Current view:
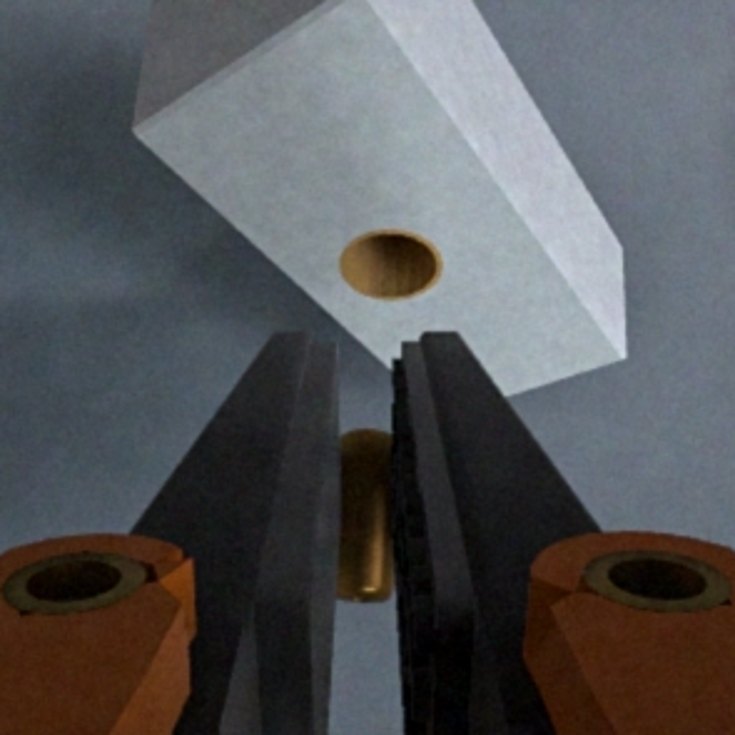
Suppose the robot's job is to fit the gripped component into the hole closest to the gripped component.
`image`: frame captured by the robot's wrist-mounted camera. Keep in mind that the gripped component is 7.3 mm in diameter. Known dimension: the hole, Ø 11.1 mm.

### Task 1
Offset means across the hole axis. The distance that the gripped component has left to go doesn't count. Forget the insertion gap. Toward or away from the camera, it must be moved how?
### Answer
Toward the camera

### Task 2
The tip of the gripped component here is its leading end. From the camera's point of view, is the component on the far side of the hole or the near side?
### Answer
The far side

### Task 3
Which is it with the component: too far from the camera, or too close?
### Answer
Too far from the camera, 2.9 mm.

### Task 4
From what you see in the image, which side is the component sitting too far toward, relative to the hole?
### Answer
The left

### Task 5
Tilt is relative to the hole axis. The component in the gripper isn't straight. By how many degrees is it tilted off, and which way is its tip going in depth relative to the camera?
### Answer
14°, tip toward the camera

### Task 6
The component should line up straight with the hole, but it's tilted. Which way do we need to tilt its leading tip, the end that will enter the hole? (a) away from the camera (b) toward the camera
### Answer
a

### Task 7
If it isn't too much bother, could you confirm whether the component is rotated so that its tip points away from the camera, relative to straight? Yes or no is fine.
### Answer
No
